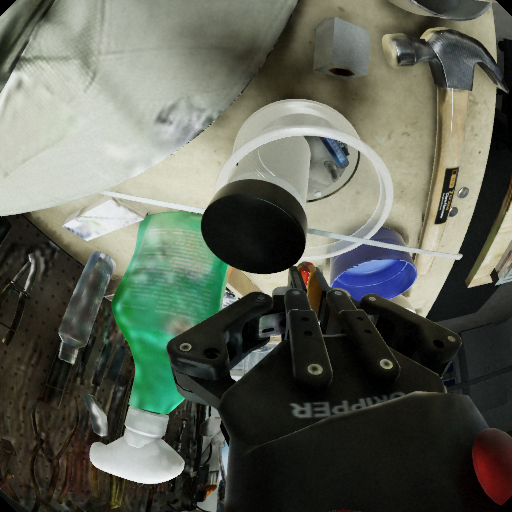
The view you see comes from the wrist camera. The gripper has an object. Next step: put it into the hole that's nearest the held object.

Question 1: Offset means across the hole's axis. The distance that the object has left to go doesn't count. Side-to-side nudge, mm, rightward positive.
2.2 mm
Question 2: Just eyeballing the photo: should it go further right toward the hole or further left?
It should go further right.
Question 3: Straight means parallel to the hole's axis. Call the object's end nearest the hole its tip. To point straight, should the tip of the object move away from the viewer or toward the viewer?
away
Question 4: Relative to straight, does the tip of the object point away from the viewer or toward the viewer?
toward
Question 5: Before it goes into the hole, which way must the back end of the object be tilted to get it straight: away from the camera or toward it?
The back end must be tilted 8° toward the camera.
